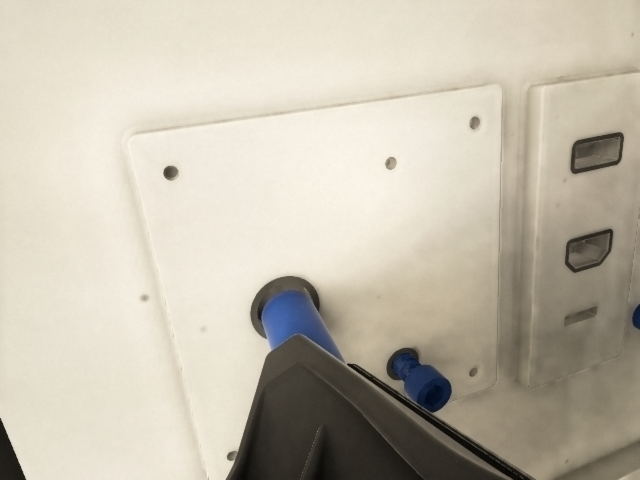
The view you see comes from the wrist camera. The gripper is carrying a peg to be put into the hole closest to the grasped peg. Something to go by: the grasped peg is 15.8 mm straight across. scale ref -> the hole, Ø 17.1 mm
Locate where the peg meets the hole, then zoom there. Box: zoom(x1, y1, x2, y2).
zoom(240, 270, 340, 370)
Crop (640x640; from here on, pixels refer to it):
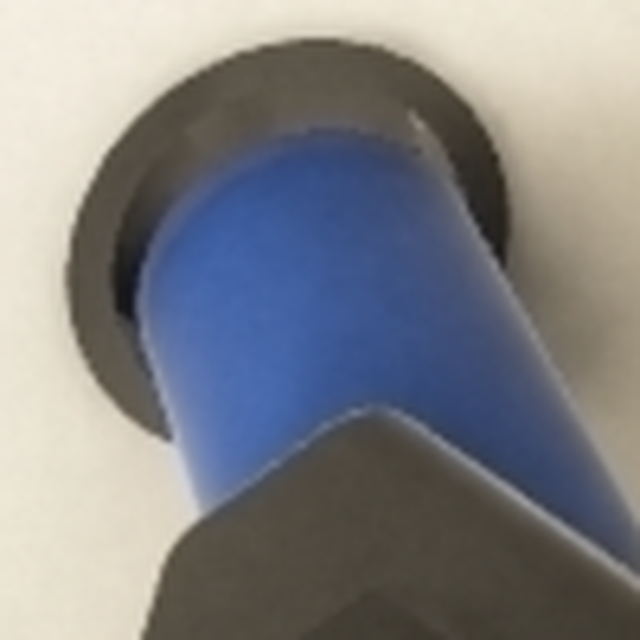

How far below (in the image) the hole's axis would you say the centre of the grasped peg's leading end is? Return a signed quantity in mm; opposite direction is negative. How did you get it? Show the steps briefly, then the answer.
Leading end at (307, 279), hole at (293, 254)
Gap along the axis ≈ 2.3 mm
Pushed straight in, it lands at (293, 258)
Its miss has a component of 3.9 px toward the bottom of the picture
Scale that way ≈ 19.63 px/mm
Offset = 3.9 / 19.63 = 0.2 mm
Answer: +0.2

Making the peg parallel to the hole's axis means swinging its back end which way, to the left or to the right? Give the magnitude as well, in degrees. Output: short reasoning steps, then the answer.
Leading end at (307, 279)
10 mm back along its center line: (358, 397)
If it were straight, that would be at (373, 378)
The difference has a component of 15.2 px to the left
At about 22.74 px/mm, that's 15.2 / 22.74 = 0.7 mm
Its back end leans asin(0.7 / 10) = 4° that way, so its leading end points to the right
Answer: 4° right

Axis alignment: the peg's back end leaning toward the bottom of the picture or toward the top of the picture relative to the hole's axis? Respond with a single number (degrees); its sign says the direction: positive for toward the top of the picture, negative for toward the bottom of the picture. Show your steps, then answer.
Leading end at (307, 279)
10 mm back along its center line: (358, 397)
If it were straight, that would be at (373, 378)
The difference has a component of 16.2 px toward the bottom of the picture
At about 21.01 px/mm, that's 16.2 / 21.01 = 0.8 mm
Its back end leans asin(0.8 / 10) = 5° that way, so its leading end points toward the top of the picture
Answer: -5
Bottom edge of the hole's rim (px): (297, 420)
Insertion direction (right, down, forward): [-0.34, -0.28, 0.90]
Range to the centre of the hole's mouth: 14.0 cm
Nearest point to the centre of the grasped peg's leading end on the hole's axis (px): (307, 275)
